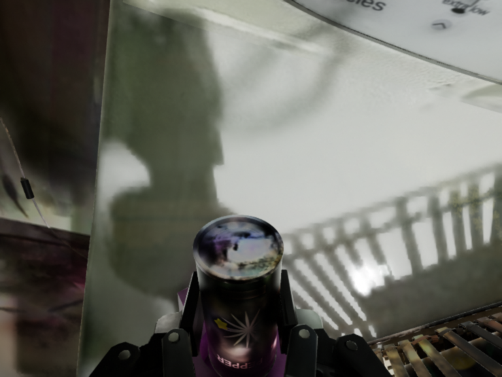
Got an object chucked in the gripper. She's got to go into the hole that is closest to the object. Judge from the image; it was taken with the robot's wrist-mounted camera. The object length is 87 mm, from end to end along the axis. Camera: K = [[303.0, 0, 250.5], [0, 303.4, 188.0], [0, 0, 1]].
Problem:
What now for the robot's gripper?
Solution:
Tilt the object's tail end 14° farther from the camera, pivoting on its leading end. Shift the object 5.8 mm left and 7.2 mm farther from the camera. Then push it straight in.
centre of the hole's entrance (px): (233, 344)
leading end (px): (242, 347)
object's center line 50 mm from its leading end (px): (240, 295)
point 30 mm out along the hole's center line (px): (231, 307)
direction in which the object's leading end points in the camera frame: [0.01, 0.83, 0.55]
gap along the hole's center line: 5.3 mm
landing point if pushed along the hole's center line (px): (242, 353)
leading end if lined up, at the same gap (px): (233, 338)
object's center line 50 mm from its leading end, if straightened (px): (240, 279)
